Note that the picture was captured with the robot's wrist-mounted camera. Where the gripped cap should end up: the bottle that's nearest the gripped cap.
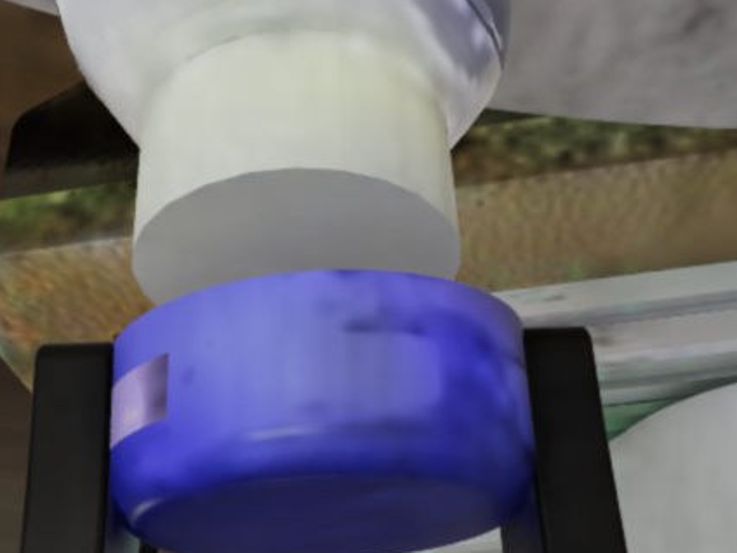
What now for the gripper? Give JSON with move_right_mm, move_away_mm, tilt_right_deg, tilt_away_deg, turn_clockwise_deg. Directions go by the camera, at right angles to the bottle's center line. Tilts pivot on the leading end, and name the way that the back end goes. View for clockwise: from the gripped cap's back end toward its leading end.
{"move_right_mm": -1.8, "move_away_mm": 8.4, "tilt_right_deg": -1, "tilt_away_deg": -8, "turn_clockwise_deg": 0}

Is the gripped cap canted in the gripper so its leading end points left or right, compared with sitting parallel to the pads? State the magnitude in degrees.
1 degree left
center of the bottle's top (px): [297, 267]
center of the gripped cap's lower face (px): [318, 348]
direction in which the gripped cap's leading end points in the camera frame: [-0.05, -0.89, 0.45]
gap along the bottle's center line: 15.0 mm
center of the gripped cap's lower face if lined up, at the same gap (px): [301, 388]
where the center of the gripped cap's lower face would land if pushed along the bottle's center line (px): [313, 223]
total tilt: 8 degrees
